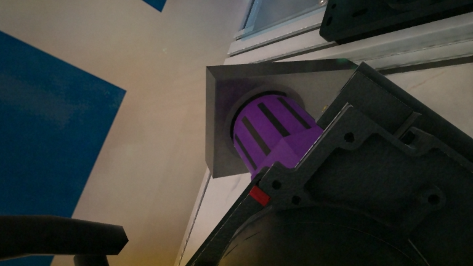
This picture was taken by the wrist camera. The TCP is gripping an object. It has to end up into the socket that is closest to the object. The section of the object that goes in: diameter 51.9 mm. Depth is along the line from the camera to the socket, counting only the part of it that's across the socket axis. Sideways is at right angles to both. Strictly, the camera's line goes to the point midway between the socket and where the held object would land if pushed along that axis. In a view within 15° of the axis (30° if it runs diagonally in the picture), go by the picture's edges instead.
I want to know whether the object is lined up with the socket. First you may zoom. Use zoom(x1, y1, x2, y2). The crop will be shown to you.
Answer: zoom(180, 30, 330, 180)
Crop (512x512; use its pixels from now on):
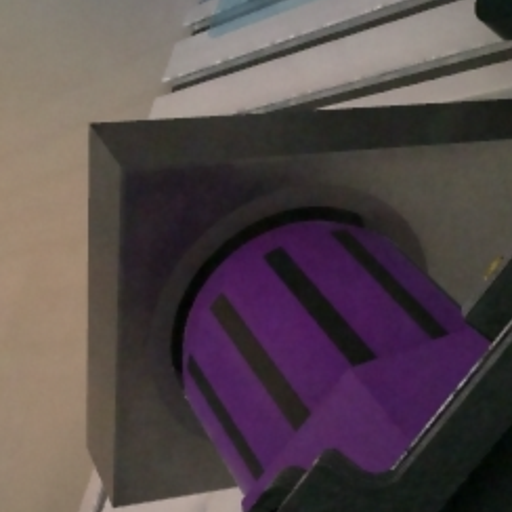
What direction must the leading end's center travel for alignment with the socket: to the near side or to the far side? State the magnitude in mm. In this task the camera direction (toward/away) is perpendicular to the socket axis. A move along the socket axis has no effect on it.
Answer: Far side, 4.4 mm
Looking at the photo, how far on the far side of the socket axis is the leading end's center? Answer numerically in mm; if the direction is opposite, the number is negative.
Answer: -4.4
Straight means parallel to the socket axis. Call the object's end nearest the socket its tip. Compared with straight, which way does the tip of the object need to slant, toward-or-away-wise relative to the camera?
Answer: Away from the camera
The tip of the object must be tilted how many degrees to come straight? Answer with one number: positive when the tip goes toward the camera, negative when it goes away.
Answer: -4°
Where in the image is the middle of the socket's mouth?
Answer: x=293, y=326
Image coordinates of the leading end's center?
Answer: x=290, y=322
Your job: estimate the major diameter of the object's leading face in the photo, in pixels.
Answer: 233 px
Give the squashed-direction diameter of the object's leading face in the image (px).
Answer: 173 px
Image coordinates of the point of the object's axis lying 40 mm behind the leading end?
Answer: x=384, y=442
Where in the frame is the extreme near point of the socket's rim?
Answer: x=225, y=241
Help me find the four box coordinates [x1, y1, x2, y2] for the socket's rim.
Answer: [170, 207, 409, 433]
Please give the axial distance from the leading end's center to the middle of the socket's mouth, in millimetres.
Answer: 3.9 mm
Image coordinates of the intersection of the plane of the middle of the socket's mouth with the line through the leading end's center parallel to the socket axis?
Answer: x=282, y=313
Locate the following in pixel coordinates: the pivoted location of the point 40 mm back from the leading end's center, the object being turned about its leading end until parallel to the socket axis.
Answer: x=379, y=433
